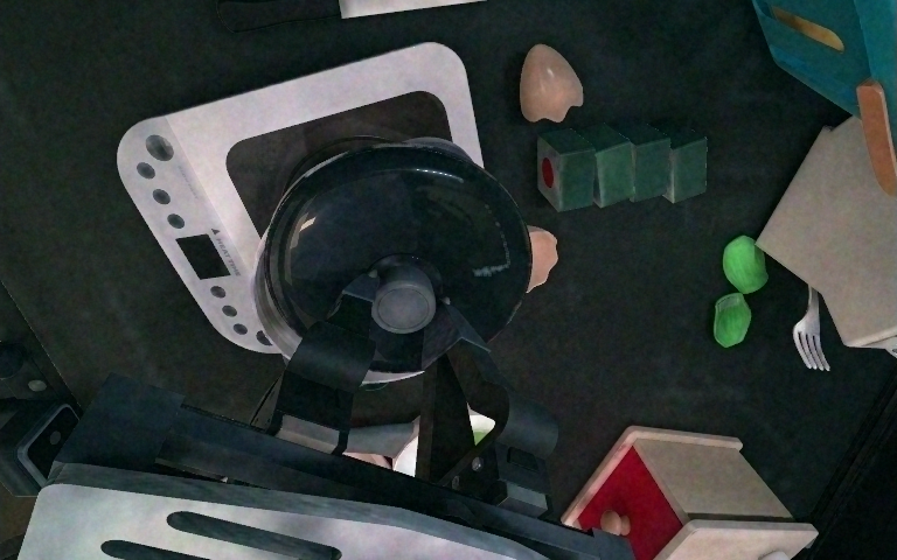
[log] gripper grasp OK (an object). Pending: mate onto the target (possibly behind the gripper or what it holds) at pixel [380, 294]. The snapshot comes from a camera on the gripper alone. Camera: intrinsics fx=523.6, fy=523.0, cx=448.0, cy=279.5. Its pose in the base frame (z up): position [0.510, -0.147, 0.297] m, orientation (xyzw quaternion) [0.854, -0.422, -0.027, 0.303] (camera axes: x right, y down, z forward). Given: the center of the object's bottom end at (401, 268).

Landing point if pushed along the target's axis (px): (398, 257)
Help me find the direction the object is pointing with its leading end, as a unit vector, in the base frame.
[0.08, -0.09, -0.99]
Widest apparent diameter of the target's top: 249 px
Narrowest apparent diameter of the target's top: 204 px
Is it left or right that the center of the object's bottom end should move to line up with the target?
Left
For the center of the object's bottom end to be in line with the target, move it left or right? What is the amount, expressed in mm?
Left, 12 mm
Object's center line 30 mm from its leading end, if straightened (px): (411, 307)
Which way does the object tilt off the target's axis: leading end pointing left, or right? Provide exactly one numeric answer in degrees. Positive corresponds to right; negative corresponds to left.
+7
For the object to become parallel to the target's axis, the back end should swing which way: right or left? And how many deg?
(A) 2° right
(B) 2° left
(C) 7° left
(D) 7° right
D
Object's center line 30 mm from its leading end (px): (402, 309)
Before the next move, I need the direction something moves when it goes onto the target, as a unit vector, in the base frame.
[0.00, 0.00, -1.00]
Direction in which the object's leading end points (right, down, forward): [-0.09, -0.56, 0.83]
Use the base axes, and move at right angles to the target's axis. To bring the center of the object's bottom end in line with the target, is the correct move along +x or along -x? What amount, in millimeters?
-x, 21 mm
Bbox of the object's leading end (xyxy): [267, 141, 528, 364]
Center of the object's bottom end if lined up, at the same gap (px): (382, 305)
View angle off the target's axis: 35°
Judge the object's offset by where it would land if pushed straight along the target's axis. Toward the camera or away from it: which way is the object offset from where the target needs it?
Toward
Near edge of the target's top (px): (353, 180)
